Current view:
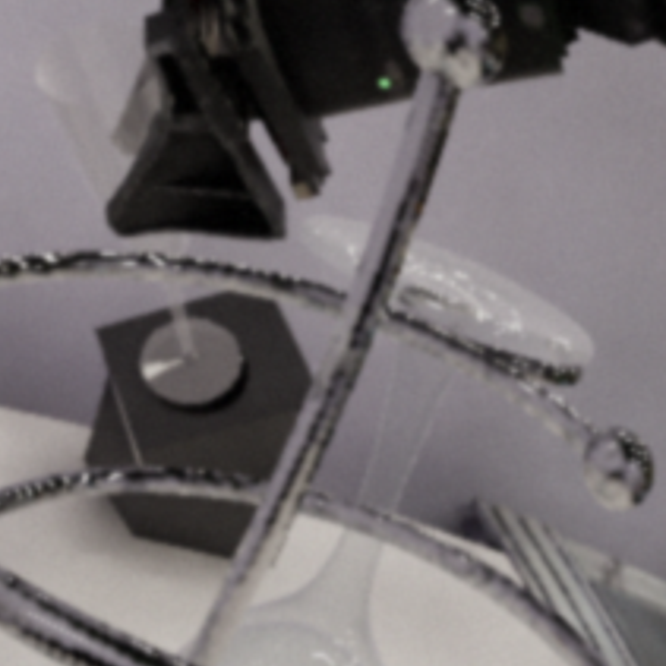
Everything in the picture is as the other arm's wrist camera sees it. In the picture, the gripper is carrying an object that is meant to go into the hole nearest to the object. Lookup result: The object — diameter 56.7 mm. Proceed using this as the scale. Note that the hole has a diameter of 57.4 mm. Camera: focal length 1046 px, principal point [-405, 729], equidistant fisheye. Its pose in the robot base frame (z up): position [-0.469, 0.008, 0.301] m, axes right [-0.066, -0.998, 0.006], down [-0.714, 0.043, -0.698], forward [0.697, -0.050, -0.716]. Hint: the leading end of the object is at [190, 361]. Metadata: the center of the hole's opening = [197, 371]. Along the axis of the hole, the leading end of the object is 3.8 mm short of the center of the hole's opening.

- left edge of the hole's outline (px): [146, 377]
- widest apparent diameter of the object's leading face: 101 px
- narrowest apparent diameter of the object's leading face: 85 px
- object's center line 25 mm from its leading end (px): [183, 332]
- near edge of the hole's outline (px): [204, 414]
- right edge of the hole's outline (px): [247, 365]
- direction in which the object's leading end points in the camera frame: [0.59, 0.30, 0.75]
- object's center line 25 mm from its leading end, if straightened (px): [185, 331]

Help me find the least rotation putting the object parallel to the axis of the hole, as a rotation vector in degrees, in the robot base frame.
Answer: [3, 1, 0]

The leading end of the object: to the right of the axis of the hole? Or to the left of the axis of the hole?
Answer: left

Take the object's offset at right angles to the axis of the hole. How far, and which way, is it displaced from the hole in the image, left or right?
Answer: 2.7 mm left

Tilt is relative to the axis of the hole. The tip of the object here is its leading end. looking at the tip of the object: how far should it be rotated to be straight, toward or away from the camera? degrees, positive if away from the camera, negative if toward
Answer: -2°

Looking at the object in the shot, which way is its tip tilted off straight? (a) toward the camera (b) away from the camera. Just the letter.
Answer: b

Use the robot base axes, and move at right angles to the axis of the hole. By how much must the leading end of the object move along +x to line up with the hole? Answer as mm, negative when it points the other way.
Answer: -5.0

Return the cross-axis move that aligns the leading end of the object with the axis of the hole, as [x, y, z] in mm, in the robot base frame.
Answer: [-5.0, -1.2, -0.8]

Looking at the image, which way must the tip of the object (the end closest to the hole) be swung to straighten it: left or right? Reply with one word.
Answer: left

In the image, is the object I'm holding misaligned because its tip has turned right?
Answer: Yes

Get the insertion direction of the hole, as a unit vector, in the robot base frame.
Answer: [0.26, -0.58, -0.78]
